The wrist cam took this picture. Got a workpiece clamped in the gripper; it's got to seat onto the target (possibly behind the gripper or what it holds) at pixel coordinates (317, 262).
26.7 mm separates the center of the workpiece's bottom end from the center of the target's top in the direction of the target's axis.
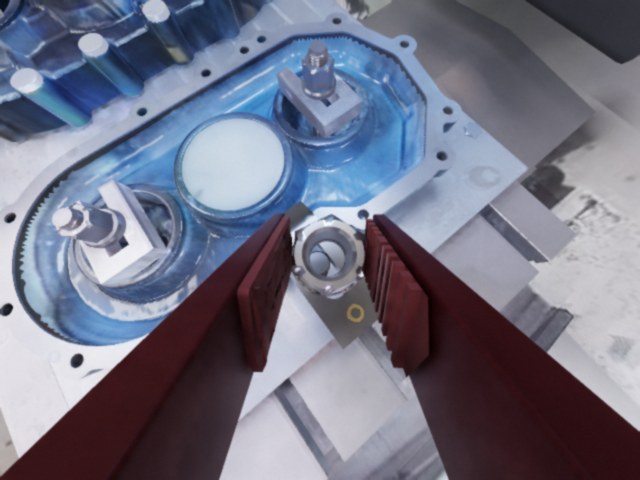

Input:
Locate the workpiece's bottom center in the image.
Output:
(327, 258)
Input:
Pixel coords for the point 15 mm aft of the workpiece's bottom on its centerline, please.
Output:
(328, 255)
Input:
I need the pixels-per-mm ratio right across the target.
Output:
1.8
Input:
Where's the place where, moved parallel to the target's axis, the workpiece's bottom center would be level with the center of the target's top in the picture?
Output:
(326, 264)
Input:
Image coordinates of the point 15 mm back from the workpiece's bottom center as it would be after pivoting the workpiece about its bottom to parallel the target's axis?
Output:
(328, 253)
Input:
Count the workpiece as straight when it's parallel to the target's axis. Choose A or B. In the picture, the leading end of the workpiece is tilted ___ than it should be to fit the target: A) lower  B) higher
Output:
B
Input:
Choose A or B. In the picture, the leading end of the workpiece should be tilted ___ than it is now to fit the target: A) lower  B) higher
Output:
A
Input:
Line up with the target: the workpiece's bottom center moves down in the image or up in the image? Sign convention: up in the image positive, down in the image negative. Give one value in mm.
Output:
1.1
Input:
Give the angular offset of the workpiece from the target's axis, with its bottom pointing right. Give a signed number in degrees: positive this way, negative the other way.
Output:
0
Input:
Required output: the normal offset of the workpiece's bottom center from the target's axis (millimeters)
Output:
5.0
